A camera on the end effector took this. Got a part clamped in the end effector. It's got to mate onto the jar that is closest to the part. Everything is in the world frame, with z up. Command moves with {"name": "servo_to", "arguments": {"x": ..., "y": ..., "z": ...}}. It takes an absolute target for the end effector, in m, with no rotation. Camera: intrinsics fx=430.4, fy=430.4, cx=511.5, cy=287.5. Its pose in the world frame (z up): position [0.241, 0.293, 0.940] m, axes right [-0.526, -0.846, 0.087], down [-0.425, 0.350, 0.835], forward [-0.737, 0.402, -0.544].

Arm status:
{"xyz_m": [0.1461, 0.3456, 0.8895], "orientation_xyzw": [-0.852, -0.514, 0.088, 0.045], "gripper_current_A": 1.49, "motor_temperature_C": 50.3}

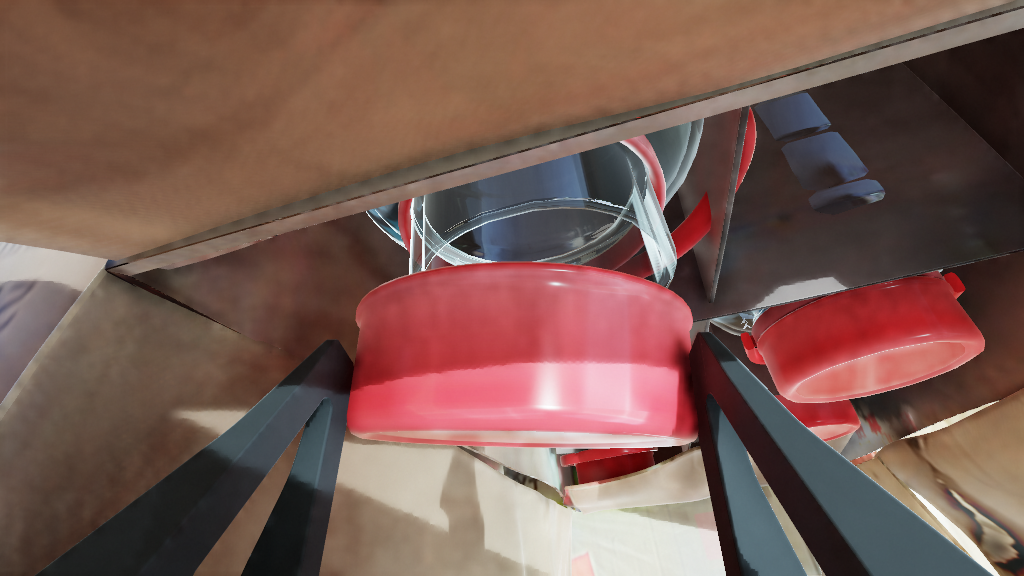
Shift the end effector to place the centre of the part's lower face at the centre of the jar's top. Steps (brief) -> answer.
Now at [0.1461, 0.3456, 0.8895]
Move by [-0.0079, -0.0060, -0.0153]
x: 0.1461 - 0.0079 = 0.1382
y: 0.3456 - 0.0060 = 0.3396
z: 0.8895 - 0.0153 = 0.8742
So: {"name": "servo_to", "arguments": {"x": 0.1382, "y": 0.3396, "z": 0.8742}}
